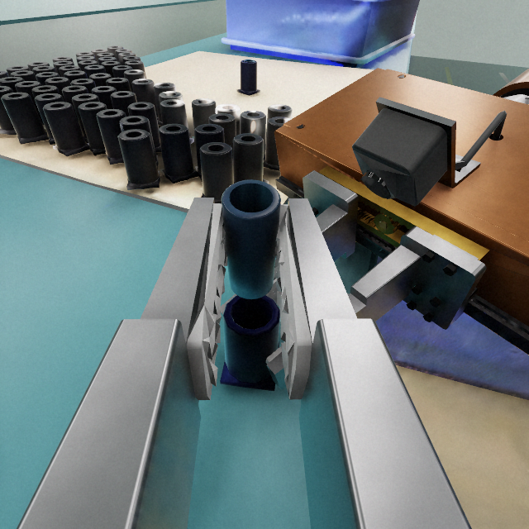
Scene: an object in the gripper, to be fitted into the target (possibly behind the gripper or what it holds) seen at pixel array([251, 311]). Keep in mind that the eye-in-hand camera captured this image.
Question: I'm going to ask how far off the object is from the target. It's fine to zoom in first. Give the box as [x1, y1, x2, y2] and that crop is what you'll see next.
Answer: [140, 90, 420, 370]
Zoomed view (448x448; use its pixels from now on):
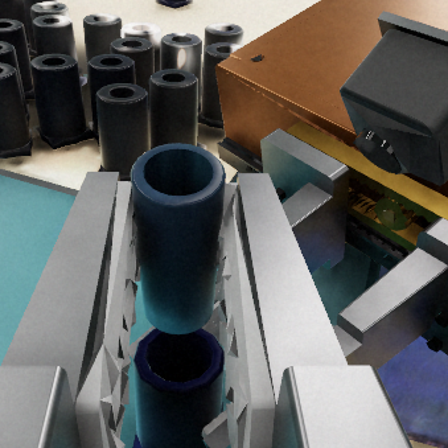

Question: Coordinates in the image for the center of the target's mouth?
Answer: x=179, y=354

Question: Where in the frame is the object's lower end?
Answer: x=178, y=305

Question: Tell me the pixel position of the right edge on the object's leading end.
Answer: x=213, y=306

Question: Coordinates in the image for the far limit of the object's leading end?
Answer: x=179, y=277

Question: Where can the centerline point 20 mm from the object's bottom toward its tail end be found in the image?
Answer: x=178, y=228

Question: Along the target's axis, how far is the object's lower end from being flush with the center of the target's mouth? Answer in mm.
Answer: 18.3 mm

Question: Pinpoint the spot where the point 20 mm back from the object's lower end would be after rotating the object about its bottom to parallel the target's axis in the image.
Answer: x=179, y=212

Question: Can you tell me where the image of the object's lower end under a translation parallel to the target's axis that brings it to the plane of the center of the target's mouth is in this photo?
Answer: x=177, y=370

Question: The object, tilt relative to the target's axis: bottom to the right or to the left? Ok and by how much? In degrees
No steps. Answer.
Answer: 0.5° right

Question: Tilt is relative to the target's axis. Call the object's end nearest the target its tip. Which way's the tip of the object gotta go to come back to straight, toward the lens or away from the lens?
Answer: Toward

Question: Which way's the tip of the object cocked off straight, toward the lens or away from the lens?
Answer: Away

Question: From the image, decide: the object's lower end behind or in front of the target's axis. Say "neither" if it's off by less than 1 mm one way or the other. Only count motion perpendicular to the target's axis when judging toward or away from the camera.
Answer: in front

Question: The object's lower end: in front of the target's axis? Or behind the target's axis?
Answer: in front
